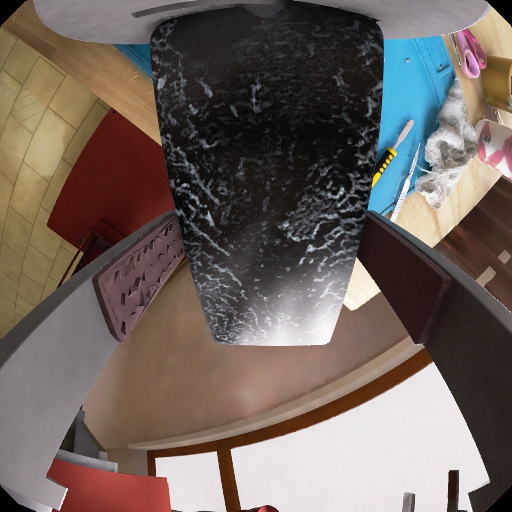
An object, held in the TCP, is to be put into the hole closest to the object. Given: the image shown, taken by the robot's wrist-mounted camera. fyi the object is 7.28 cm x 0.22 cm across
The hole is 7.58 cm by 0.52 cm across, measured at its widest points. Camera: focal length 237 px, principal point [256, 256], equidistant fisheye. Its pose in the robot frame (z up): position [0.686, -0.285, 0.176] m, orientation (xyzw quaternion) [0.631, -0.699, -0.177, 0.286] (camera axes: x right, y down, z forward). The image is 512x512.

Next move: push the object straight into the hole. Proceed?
No. Twist the object 12.8° clockwise, as seen from its back end. Shift the object 0.20 cm toward the camera. Then slide it straight in.
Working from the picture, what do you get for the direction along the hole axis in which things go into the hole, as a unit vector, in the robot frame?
[1.00, 0.00, 0.00]
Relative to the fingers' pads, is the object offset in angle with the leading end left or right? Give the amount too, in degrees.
Left, 0.6°
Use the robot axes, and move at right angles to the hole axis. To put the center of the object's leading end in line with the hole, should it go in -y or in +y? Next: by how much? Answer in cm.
+y, 0.02 cm
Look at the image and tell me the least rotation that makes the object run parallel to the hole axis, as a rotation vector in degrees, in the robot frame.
[0, -1, 0]
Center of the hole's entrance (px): [265, 1]
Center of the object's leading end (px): [264, 6]
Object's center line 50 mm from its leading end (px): [270, 152]
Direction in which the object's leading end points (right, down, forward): [-0.04, -0.79, -0.61]
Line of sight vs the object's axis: 67.3°
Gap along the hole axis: 0.11 cm
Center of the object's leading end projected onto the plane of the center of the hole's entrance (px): [264, 3]
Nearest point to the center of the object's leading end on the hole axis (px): [265, 3]
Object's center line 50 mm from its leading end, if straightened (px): [269, 152]
